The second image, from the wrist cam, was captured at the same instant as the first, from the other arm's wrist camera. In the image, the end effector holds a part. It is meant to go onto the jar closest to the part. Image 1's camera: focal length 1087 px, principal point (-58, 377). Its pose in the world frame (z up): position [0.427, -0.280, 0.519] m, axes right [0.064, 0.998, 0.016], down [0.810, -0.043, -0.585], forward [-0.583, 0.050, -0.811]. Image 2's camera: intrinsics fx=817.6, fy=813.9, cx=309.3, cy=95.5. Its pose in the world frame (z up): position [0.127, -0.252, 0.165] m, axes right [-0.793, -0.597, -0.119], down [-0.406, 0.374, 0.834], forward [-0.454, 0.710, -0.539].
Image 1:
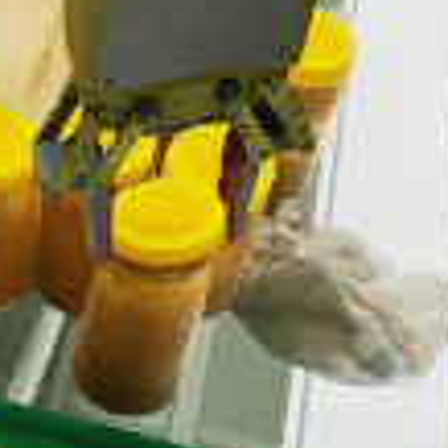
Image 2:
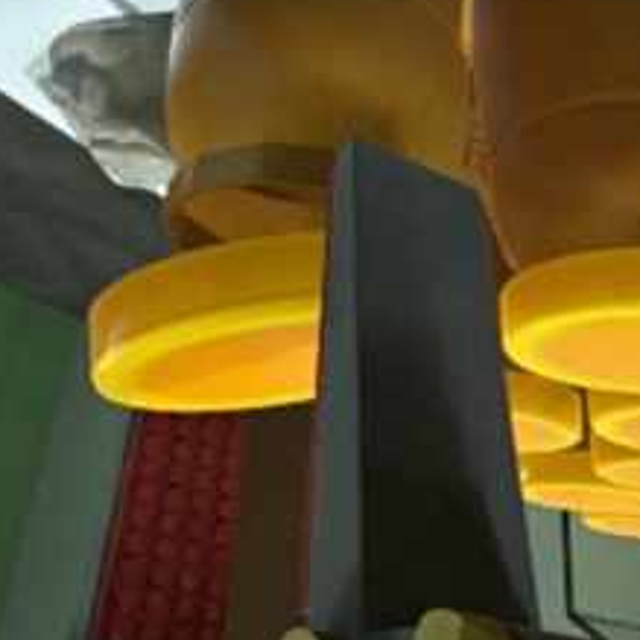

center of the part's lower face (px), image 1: (164, 229)
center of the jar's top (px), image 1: (162, 237)
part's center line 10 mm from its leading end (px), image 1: (164, 212)
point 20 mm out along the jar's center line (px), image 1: (169, 209)
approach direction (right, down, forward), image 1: [-0.02, 0.59, 0.81]
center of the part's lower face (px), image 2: (271, 302)
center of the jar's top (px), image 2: (303, 247)
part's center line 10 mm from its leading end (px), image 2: (279, 362)
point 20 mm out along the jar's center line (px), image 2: (288, 358)
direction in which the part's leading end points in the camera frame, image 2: [-0.14, -0.84, 0.52]
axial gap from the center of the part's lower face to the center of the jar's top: 12.7 mm
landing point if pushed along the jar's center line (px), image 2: (282, 232)
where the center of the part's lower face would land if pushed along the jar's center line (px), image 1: (160, 247)

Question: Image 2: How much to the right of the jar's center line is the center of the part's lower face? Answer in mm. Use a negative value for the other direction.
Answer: -4.1

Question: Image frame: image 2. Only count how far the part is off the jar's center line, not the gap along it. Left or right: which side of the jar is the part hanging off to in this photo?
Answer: left

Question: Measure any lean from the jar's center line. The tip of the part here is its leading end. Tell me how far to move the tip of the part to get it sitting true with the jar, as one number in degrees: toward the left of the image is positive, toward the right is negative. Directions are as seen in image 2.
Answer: -15°

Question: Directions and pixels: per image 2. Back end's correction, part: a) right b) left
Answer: b

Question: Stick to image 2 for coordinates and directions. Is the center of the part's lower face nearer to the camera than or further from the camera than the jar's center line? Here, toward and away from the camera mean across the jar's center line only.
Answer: nearer

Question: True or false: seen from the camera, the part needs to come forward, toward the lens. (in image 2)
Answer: False

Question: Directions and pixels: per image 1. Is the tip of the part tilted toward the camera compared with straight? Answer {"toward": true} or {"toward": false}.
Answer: {"toward": true}

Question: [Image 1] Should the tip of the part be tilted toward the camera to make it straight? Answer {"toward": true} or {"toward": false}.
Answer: {"toward": false}

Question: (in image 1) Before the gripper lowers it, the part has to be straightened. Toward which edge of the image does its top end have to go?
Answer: Right

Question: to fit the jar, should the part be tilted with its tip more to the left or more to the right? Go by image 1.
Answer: left
